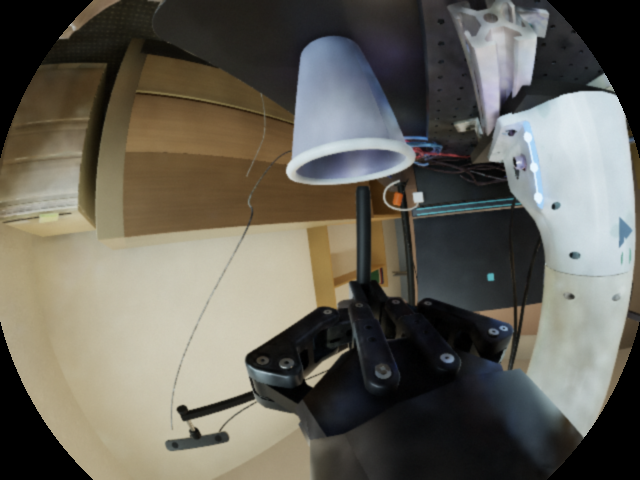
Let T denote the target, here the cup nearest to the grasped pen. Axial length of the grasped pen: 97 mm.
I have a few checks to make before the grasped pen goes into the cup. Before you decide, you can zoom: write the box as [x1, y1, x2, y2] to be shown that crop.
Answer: [250, 70, 490, 310]
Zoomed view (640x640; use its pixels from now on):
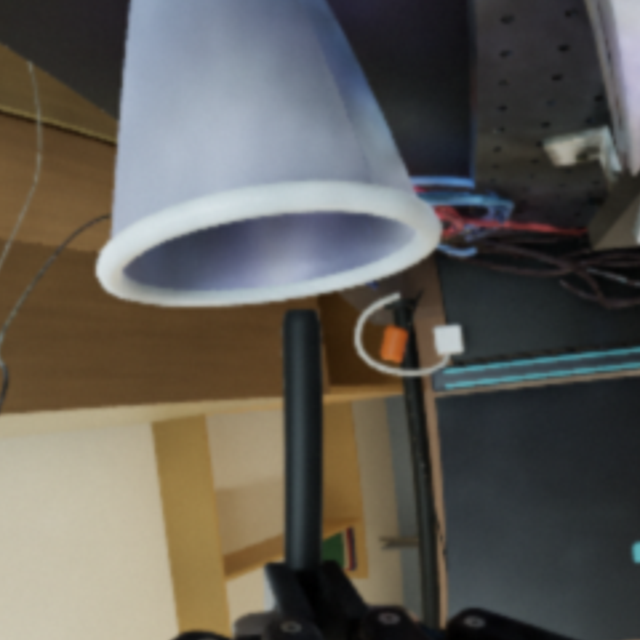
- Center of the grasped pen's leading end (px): (300, 311)
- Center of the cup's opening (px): (271, 268)
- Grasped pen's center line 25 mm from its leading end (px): (302, 403)
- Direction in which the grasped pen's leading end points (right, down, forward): [-0.02, -1.00, -0.08]
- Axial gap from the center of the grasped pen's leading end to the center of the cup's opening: 10.4 mm
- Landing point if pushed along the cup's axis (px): (295, 274)
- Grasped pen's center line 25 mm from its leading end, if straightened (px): (312, 402)
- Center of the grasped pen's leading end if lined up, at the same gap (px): (277, 307)
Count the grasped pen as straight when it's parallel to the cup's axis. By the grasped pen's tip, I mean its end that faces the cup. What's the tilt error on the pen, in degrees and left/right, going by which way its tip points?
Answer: 6° right
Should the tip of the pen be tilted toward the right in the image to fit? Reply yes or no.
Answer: no
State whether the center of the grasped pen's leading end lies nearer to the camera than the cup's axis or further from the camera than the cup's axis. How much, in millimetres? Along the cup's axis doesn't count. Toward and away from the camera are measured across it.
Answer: Hard to tell from this view: probably between 8.0 mm further and 20.0 mm further. I'd look again from closer, or from another side.
